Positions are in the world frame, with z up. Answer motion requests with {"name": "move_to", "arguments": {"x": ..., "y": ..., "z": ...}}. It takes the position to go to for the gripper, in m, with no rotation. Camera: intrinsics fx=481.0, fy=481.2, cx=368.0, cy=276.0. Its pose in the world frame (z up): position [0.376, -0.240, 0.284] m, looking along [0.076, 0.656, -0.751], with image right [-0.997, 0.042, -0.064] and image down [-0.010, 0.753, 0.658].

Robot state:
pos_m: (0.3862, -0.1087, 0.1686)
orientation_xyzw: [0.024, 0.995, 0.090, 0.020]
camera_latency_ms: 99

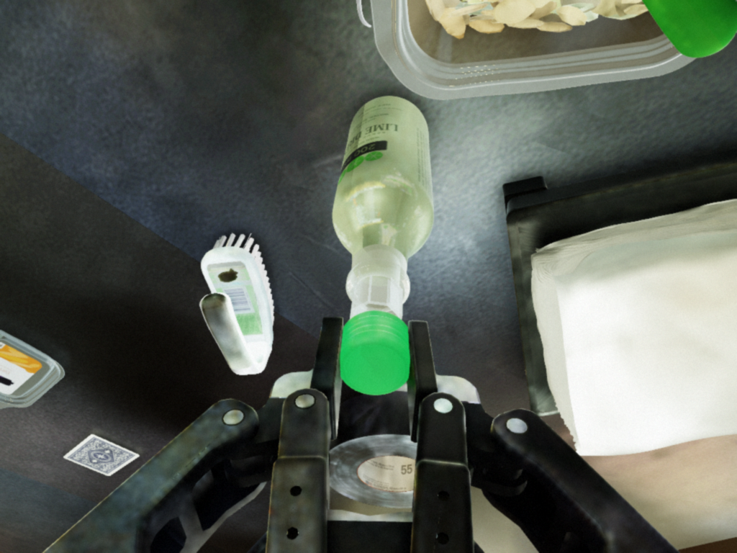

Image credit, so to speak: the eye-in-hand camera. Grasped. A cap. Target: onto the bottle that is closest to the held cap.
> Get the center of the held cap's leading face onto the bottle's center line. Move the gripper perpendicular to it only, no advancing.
{"name": "move_to", "arguments": {"x": 0.3866, "y": -0.1123, "z": 0.1686}}

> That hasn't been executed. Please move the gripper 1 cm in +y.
{"name": "move_to", "arguments": {"x": 0.3862, "y": -0.0987, "z": 0.1686}}
